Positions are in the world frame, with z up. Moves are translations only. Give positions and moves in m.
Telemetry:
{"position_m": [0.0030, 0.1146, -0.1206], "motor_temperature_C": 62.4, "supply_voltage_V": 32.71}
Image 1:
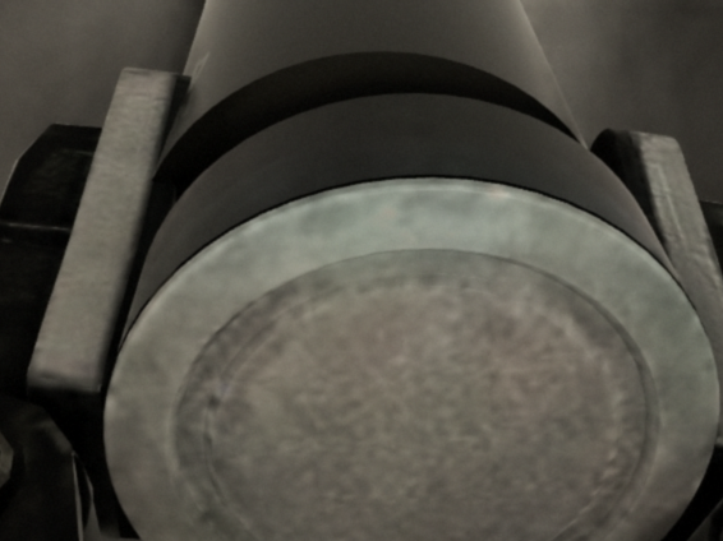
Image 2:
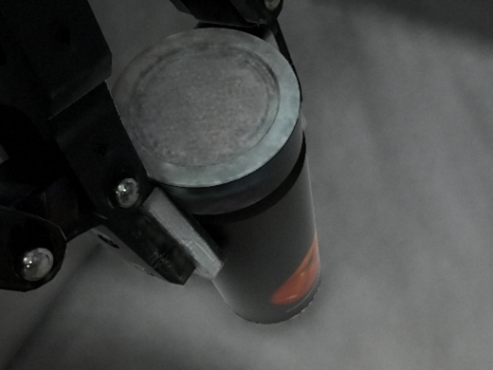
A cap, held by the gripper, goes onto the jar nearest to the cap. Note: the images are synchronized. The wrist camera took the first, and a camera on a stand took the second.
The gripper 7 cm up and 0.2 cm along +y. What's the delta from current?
[0.0000, 0.0020, 0.0700]
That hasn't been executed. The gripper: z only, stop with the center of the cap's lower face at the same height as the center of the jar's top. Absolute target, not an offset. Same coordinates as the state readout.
[0.0030, 0.1146, -0.1293]
